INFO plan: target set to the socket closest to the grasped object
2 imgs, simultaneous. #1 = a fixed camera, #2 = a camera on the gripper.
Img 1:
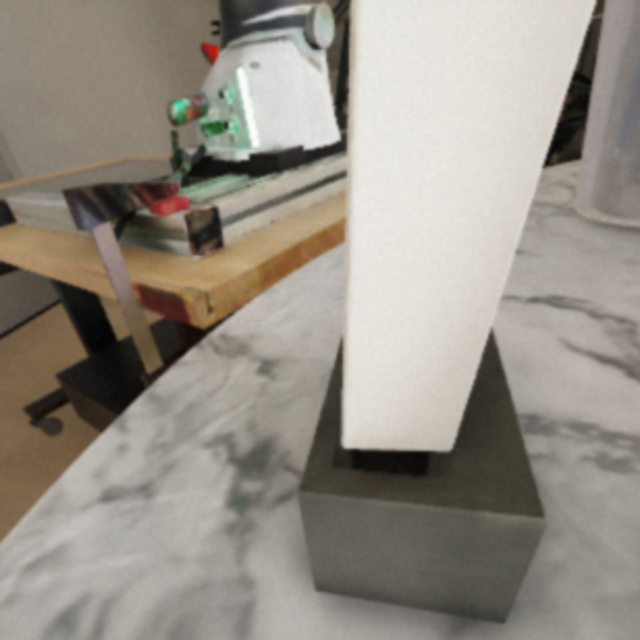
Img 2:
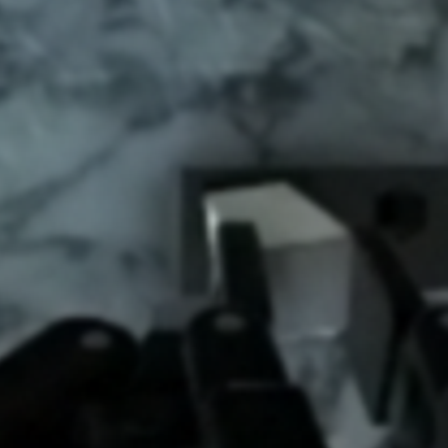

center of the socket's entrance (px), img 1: [388, 425]
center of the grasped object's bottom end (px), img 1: [390, 402]
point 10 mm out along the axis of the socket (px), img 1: [389, 384]
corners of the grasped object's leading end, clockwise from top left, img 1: [342, 361], [431, 362], [452, 454], [341, 450]
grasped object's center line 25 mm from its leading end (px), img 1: [407, 280]
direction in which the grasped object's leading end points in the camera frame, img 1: [0.08, 0.71, 0.70]
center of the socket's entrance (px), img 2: [245, 216]
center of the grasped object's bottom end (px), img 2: [248, 219]
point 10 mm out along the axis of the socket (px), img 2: [252, 218]
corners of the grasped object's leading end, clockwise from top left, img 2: [204, 193], [286, 182], [293, 244], [211, 255]
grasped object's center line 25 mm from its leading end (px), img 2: [258, 232]
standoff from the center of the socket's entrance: 6 mm
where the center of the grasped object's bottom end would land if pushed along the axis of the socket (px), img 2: [244, 217]
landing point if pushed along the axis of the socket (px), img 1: [390, 426]
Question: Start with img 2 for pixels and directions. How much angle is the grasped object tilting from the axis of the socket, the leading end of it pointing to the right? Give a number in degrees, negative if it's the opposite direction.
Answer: 6
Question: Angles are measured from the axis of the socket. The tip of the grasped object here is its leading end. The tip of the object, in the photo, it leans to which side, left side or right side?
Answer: right
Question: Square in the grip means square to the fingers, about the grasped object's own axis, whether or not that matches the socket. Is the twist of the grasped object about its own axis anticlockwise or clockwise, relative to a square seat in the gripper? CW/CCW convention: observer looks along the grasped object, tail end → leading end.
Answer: anticlockwise
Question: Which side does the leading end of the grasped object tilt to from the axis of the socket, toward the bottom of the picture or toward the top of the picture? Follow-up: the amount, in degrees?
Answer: 5 deg up
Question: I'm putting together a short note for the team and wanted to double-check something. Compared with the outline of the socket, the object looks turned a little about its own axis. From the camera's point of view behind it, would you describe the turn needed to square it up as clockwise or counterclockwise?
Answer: Clockwise
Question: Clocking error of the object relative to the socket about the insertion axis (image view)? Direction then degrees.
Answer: CCW 7 deg
